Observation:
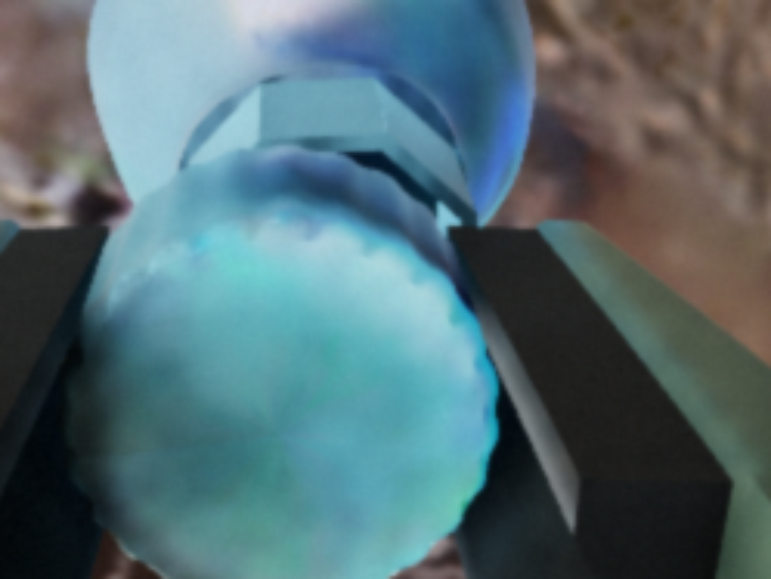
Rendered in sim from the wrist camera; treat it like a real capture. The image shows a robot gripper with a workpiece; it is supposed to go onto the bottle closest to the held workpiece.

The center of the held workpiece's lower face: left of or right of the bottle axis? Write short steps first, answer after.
Leading end at (279, 325), bottle at (330, 274)
Gap along the axis ≈ 3.5 mm
Pushed straight on, it lands at (279, 306)
Its miss has a component of 52.5 px left
Scale that way ≈ 11.83 px/mm
Offset = 52.5 / 11.83 = 4.4 mm
So: Left
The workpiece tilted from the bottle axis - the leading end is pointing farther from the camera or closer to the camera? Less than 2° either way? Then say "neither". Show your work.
Leading end at (279, 325)
10 mm back along its center line: (279, 376)
If it were straight, that would be at (280, 387)
The difference has a component of 10.5 px closer to the camera
At about 11.29 px/mm, that's 10.5 / 11.29 = 0.9 mm
Its tail end leans asin(0.9 / 10) = 5° that way, so its leading end points farther from the camera
So: Farther
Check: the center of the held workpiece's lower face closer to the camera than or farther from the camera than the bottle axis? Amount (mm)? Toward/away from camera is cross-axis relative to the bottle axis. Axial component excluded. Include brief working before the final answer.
Leading end at (279, 325), bottle at (330, 274)
Gap along the axis ≈ 3.5 mm
Pushed straight on, it lands at (279, 306)
Its miss has a component of 29.9 px farther from the camera
Scale that way ≈ 10.48 px/mm
Offset = 29.9 / 10.48 = 2.9 mm
So: 2.9 mm farther
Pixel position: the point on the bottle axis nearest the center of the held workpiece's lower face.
(332, 292)
